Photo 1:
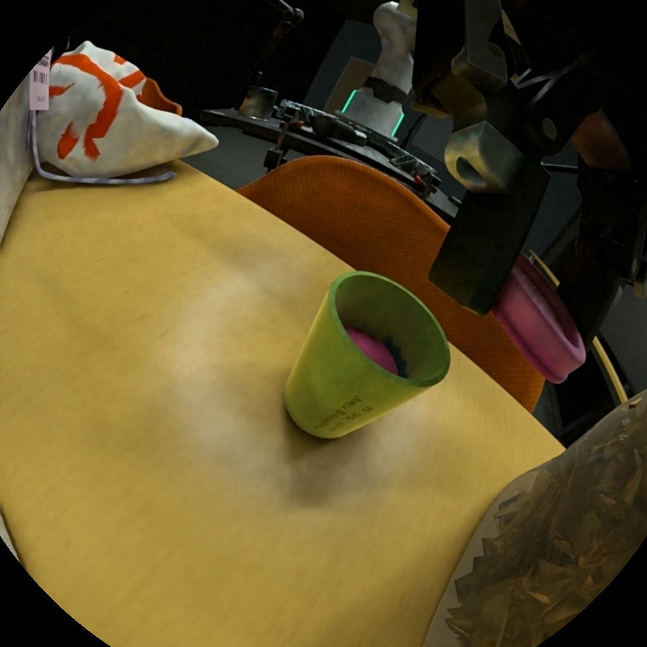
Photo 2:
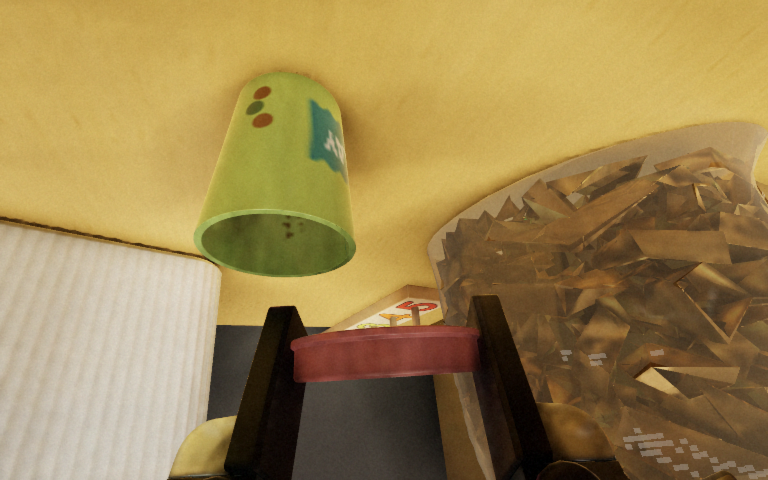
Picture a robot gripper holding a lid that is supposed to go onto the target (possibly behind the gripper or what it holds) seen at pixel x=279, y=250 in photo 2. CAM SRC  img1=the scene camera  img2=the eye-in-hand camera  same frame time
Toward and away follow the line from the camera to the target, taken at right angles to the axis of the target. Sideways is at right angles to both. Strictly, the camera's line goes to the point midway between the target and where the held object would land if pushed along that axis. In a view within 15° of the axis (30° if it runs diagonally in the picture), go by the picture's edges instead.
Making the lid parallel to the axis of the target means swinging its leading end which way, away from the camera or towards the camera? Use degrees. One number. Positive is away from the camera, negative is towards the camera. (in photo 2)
5.0
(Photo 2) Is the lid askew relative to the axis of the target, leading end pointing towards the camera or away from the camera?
Towards
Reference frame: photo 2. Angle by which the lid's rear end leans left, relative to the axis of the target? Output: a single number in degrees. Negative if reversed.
-0.6
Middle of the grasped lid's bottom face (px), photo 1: (521, 310)
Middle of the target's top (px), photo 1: (396, 321)
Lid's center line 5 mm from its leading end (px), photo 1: (533, 299)
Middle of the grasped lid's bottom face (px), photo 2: (385, 338)
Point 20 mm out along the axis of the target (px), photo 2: (273, 318)
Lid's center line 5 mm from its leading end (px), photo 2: (386, 358)
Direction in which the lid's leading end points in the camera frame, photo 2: [-0.06, -0.93, 0.37]
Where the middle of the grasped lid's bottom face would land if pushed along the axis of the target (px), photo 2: (379, 249)
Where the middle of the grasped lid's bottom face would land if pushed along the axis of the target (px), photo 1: (465, 361)
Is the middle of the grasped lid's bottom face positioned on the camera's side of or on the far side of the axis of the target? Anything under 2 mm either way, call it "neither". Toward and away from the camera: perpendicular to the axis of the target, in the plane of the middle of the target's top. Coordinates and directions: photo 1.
Far side
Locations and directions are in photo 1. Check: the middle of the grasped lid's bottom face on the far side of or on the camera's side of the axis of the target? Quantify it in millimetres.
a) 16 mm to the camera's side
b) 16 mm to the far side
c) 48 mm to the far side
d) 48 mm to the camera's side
b
